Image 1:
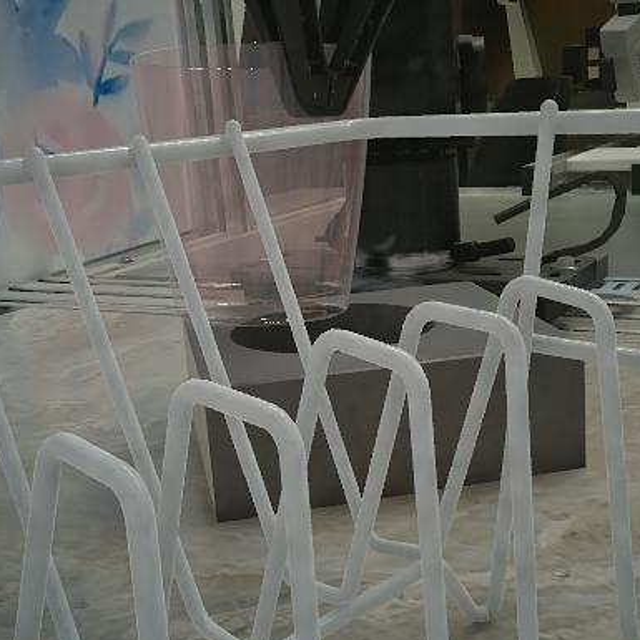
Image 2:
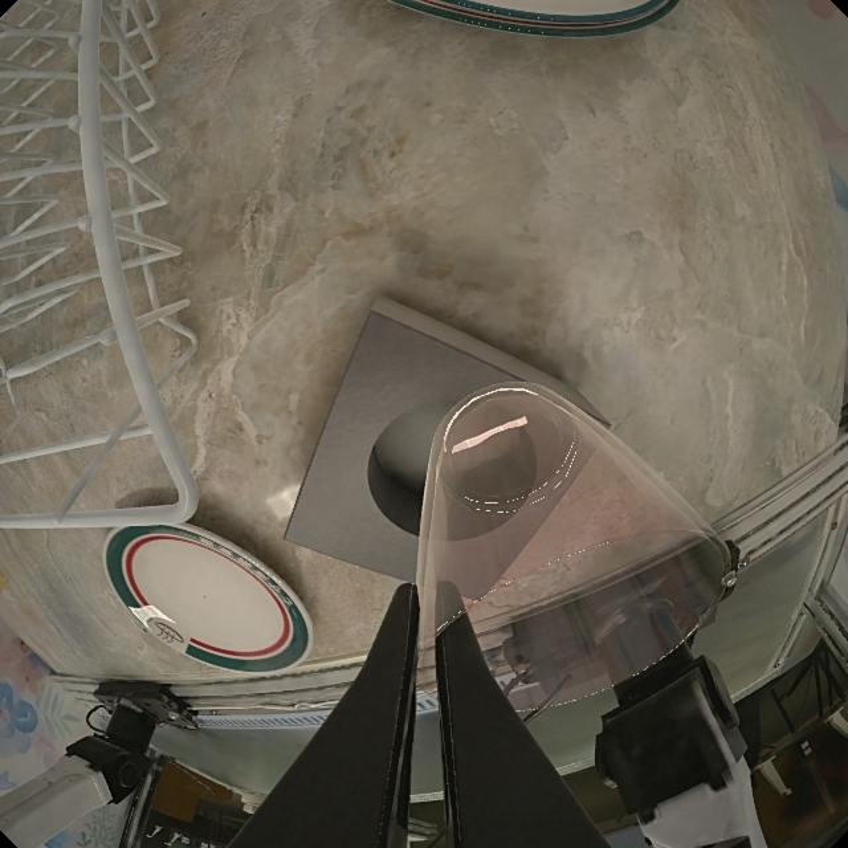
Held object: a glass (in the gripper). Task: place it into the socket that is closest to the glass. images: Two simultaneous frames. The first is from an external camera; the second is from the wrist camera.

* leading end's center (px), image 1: (263, 314)
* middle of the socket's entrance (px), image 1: (333, 326)
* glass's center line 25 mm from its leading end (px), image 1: (260, 245)
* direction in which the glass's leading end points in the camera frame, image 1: [0.04, 0.99, 0.16]
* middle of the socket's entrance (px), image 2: (453, 477)
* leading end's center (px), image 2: (505, 449)
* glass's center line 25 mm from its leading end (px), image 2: (522, 487)
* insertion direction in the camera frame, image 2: [-0.02, -0.43, 0.90]
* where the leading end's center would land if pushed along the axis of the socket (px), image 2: (503, 444)
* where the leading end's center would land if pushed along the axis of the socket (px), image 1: (264, 326)
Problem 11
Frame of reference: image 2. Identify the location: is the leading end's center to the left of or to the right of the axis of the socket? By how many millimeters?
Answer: 24.2 mm right
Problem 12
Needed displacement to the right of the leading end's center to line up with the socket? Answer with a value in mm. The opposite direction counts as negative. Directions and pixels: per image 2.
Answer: -24.2
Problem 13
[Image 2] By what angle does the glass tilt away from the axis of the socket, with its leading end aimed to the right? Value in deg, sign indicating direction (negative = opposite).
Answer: -1
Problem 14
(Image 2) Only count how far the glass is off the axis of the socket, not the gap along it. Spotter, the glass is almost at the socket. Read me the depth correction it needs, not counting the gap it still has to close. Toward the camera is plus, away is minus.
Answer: -9.1 mm
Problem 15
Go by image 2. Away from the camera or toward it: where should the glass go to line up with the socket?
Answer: Away from it
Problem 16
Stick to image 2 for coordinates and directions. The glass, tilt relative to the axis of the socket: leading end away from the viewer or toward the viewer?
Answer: toward
